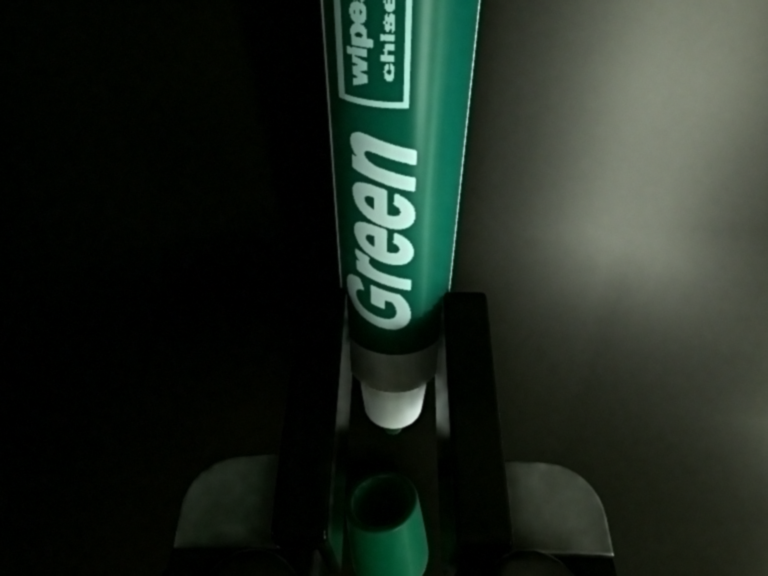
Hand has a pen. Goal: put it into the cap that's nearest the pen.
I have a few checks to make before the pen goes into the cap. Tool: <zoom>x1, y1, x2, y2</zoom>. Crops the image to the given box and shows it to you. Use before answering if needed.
<zoom>180, 216, 540, 576</zoom>
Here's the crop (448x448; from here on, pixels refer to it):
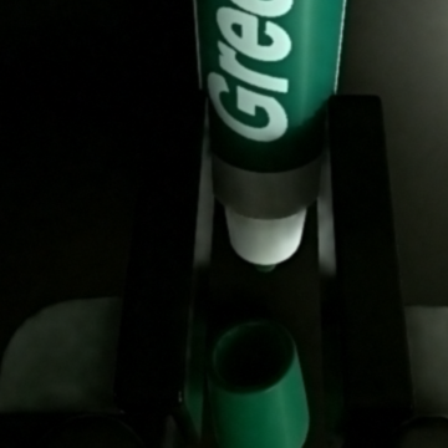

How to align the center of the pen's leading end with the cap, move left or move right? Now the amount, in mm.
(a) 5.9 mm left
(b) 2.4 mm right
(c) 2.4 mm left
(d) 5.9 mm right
a

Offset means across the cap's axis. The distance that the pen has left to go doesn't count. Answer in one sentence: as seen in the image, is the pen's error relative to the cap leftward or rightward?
Its error is rightward.

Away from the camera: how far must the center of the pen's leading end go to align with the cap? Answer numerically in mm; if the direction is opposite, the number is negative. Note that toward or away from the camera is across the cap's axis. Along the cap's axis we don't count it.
-0.5

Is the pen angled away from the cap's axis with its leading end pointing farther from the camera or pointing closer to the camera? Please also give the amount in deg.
8° farther
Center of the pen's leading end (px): (264, 264)
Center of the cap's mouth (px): (250, 353)
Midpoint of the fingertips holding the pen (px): (266, 130)
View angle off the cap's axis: 37°
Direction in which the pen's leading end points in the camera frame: [0.00, 0.77, 0.64]
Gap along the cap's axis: 20.3 mm
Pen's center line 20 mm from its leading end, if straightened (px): (244, 171)
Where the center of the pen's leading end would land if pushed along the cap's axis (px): (281, 342)
